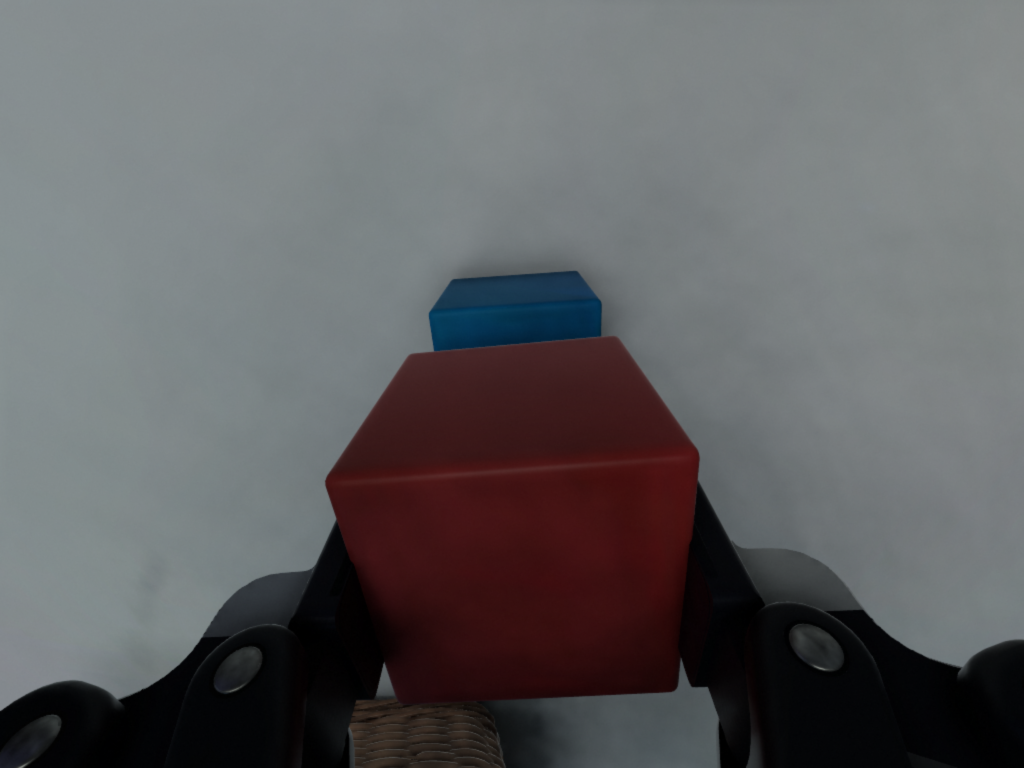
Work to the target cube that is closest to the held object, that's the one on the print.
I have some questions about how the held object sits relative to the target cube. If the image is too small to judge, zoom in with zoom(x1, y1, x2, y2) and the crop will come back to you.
zoom(280, 210, 750, 680)
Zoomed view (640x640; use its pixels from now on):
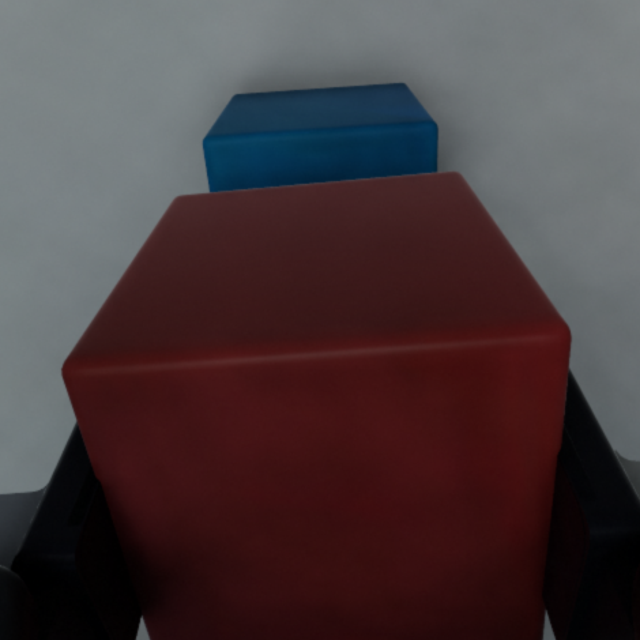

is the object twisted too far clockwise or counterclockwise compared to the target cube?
counterclockwise

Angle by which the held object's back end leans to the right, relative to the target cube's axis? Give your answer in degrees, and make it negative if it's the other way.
0

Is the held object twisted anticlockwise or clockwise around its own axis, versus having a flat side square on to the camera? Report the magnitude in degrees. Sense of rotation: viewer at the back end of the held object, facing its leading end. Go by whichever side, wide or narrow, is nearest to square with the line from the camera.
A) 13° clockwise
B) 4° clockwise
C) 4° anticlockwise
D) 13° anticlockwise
C

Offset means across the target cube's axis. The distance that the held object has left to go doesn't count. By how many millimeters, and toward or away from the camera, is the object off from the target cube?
2.3 mm away from the camera.

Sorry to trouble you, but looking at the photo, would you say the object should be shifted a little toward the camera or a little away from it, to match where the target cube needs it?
toward

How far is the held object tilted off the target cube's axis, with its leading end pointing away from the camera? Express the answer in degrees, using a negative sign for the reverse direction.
0

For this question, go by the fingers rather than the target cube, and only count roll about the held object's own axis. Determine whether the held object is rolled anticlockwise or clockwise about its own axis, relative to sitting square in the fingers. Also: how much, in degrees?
Anticlockwise, 1°

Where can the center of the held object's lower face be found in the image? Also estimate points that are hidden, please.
(328, 305)

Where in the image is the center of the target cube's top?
(326, 238)

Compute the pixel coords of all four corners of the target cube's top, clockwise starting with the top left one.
(199, 138), (440, 122), (436, 326), (230, 337)

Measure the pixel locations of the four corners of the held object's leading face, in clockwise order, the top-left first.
(172, 193), (461, 167), (460, 401), (219, 417)

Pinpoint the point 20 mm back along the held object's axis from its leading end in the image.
(329, 371)

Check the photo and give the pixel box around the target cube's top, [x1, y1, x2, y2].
[199, 122, 440, 337]

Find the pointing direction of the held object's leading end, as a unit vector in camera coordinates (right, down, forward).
[0.01, -0.41, 0.91]

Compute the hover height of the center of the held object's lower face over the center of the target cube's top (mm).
24.9 mm

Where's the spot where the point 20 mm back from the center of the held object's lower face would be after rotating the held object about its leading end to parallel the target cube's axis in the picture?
(330, 372)

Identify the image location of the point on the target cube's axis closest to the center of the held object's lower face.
(328, 294)

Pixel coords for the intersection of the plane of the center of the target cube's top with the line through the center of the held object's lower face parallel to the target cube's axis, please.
(326, 248)
